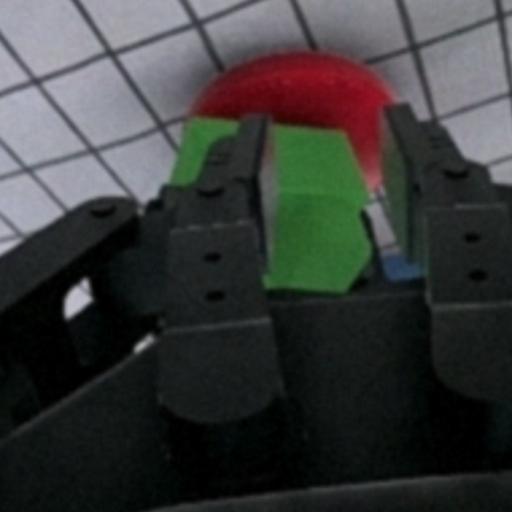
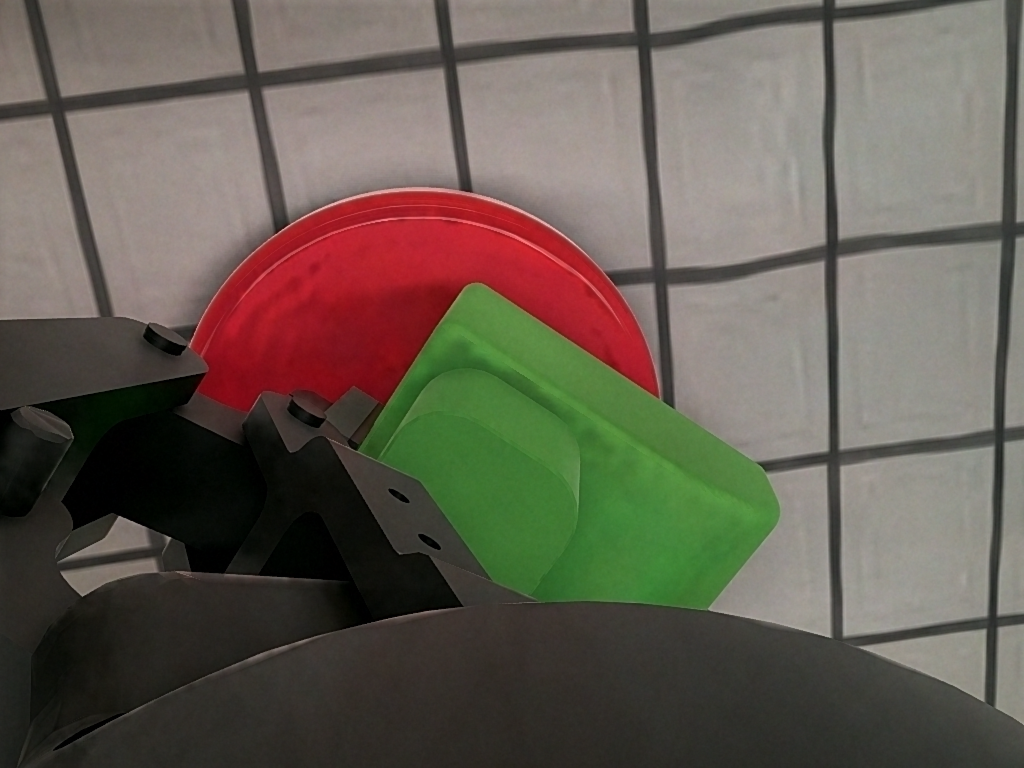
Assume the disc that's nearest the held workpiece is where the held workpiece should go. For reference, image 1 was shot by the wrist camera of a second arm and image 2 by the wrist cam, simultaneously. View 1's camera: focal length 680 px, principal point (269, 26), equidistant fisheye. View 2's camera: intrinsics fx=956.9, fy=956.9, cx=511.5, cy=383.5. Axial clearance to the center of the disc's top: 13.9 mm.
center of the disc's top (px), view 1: (295, 158)
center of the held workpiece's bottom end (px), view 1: (247, 180)
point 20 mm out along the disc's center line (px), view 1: (299, 195)
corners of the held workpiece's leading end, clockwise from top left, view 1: (189, 115), (347, 130), (294, 230), (154, 224)
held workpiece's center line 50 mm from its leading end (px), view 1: (272, 281)
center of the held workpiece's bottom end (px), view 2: (525, 511)
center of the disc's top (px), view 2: (422, 442)
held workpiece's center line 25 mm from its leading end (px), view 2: (514, 573)
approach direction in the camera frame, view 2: [-0.06, -0.28, 0.96]
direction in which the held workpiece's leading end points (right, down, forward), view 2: [0.08, -0.28, 0.96]
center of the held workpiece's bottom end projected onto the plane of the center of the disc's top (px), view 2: (519, 483)
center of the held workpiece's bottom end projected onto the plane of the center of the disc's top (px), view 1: (246, 154)
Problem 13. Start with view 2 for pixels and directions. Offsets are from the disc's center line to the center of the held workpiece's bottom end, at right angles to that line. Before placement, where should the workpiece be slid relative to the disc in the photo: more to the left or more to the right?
It should be slid more to the left.
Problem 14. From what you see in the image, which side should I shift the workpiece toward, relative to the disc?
The left
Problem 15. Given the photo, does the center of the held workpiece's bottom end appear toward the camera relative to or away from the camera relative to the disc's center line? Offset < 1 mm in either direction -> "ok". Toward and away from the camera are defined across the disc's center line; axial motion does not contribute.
away
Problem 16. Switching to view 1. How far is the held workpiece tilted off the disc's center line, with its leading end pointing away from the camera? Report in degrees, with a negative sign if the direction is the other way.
2
